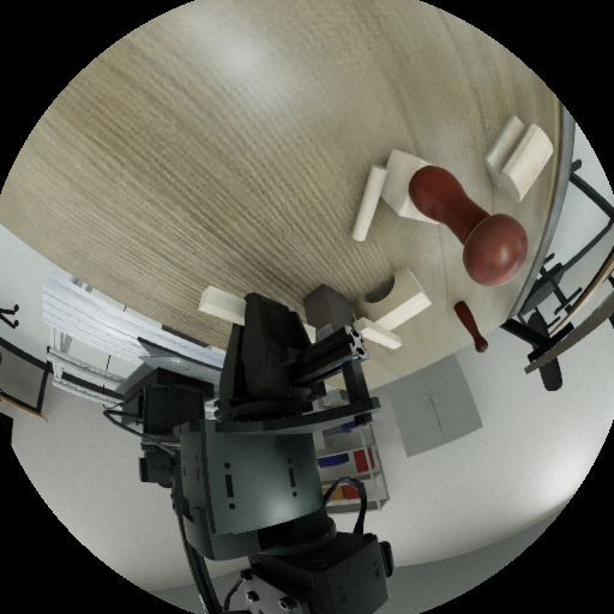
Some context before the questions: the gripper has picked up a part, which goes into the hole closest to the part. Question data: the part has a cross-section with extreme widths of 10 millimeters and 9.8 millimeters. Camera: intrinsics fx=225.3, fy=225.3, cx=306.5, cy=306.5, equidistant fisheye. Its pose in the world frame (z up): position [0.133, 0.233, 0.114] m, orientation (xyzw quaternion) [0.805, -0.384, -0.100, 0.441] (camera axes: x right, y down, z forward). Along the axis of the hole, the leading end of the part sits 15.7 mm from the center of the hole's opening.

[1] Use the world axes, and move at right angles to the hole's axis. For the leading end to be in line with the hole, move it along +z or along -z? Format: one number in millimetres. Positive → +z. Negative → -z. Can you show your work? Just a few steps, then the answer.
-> Move down in the image ≈ -3.9 mm, along [-0.67, 0.00, 0.74]
Move farther from the camera ≈ 2.9 mm, along [-0.74, 0.00, -0.67]
z: -3.9 × 0.74 + 2.9 × -0.67 = -4.8 mm
Final answer: -4.8
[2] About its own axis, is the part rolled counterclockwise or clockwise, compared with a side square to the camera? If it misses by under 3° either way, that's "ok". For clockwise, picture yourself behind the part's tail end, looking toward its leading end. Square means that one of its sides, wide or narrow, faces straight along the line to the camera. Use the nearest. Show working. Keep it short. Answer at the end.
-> Across its leading end, its midline runs from [310, 344] to [310, 329]
Square to the camera, that would run from [307, 344] to [312, 329]
So it's rolled about 26° counterclockwise
Final answer: counterclockwise
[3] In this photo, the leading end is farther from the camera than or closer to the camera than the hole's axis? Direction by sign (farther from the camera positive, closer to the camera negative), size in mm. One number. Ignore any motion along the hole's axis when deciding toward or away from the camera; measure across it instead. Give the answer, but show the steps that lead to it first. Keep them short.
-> Leading end at [310, 336], hole at [325, 335]
Gap along the axis ≈ 15.7 mm
Pushed straight in, it lands at [326, 341]
Its miss has a component of 3.2 px closer to the camera
Scale that way ≈ 1.08 px/mm
Offset = 3.2 / 1.08 = 3.0 mm
Final answer: -3.0
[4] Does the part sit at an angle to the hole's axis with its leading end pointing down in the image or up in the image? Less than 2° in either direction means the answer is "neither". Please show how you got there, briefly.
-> Leading end at [310, 336]
50 mm back along its center line: [239, 311]
If it were straight, that would be at [239, 312]
The difference has a component of 1.1 px up in the image
At about 2.02 px/mm, that's 1.1 / 2.02 = 0.5 mm
Its tail end leans asin(0.5 / 50) = 1° that way, so its leading end points down in the image
Final answer: neither
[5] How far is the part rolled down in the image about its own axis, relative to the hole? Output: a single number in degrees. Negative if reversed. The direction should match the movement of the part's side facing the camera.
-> +15
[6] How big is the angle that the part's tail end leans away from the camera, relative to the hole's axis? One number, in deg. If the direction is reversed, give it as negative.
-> +1
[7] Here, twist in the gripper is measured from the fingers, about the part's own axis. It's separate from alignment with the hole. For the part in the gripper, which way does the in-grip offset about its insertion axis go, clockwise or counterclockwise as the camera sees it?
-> clockwise
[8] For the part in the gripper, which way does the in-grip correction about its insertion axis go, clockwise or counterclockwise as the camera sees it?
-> counterclockwise
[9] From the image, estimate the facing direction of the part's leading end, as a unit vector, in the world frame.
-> [0.00, -1.00, 0.02]
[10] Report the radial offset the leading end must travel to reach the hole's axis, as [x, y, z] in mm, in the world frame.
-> [0.4, 0.0, -4.9]
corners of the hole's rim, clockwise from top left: [318, 332], [329, 324], [333, 338], [321, 346]
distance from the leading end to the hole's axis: 4.9 mm
